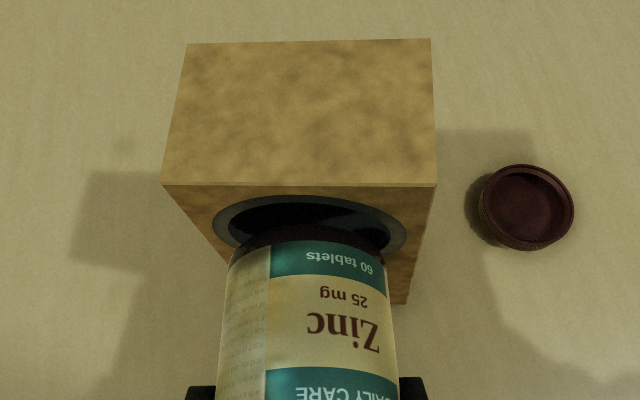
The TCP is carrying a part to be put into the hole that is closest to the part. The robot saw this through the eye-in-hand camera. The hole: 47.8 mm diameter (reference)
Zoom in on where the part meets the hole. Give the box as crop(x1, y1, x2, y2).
crop(170, 120, 450, 400)
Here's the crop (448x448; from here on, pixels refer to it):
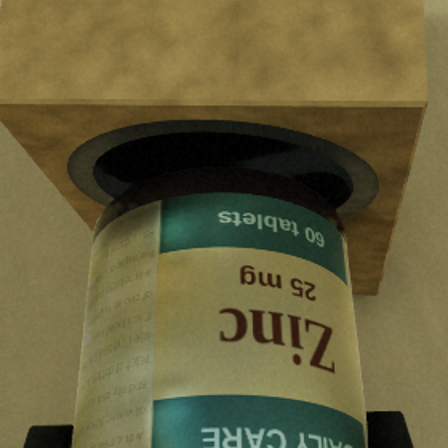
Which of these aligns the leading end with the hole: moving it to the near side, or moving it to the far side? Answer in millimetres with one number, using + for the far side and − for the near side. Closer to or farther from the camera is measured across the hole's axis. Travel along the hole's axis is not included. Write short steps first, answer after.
Leading end at [219, 229], hole at [223, 185]
Gap along the axis ≈ 6.0 mm
Pushed straight in, it lands at [221, 199]
Its miss has a component of 13.4 px to the far side
Scale that way ≈ 1.82 px/mm
Offset = 13.4 / 1.82 = 7.4 mm
So: -7.4
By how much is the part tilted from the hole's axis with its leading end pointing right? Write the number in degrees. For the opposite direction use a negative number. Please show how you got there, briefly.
Leading end at [219, 229]
30 mm back along its center line: [220, 384]
If it were straight, that would be at [208, 393]
The difference has a component of 11.4 px right
At about 5.84 px/mm, that's 11.4 / 5.84 = 2.0 mm
Its back end leans asin(2.0 / 30) = 4° that way, so its leading end points left
So: -4
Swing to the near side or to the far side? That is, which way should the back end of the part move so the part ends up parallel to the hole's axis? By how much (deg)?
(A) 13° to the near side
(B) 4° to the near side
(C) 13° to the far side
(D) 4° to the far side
C
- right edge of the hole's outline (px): [351, 194]
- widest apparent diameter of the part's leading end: 239 px
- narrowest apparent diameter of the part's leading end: 124 px
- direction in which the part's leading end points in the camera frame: [-0.02, -0.79, 0.61]
